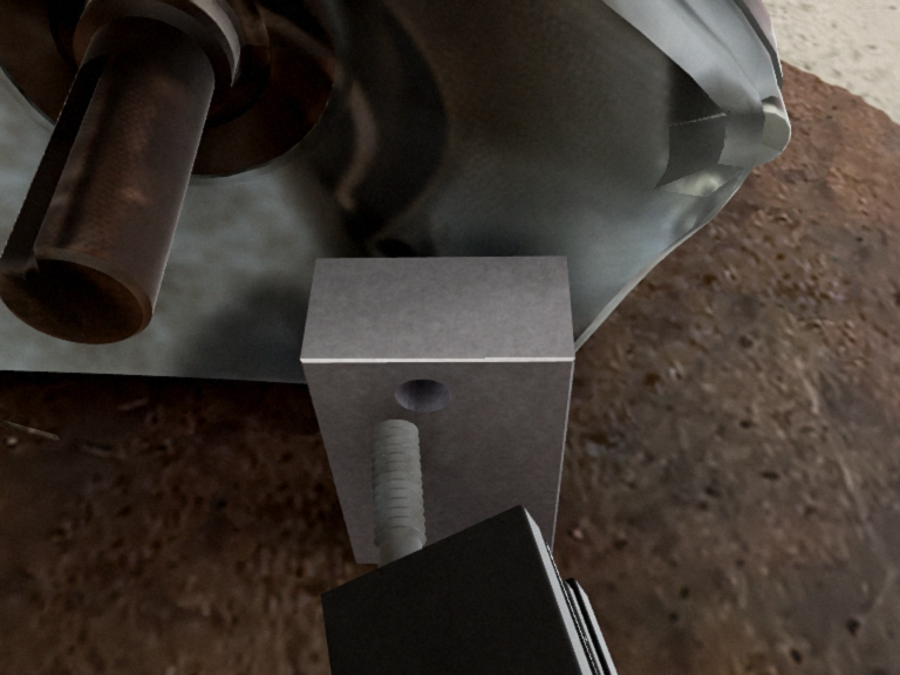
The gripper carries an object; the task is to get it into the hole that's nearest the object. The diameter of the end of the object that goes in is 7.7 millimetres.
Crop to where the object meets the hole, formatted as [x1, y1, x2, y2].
[290, 320, 590, 620]
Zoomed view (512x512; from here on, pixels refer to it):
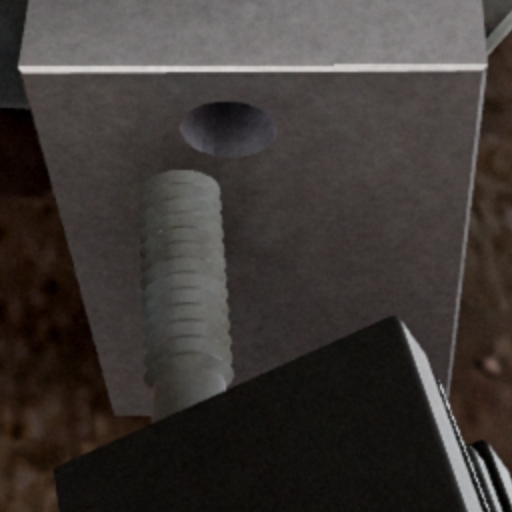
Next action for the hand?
Tilt the object's tail end 6 deg to the left and 3 deg away from the viewer, pivoting on its leading end. Shift the object 4.4 mm to the right. Then guide it straight in.
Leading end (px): (179, 194)
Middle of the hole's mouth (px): (228, 130)
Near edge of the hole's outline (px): (231, 101)
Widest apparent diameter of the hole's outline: 97 px
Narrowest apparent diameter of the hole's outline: 56 px
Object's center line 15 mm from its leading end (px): (186, 334)
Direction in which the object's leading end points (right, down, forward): [-0.08, -0.75, 0.66]
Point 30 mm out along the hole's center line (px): (214, 417)
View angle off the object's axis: 55 deg
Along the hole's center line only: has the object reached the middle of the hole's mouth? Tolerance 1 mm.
No
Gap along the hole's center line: 7.9 mm
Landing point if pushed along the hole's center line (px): (184, 125)
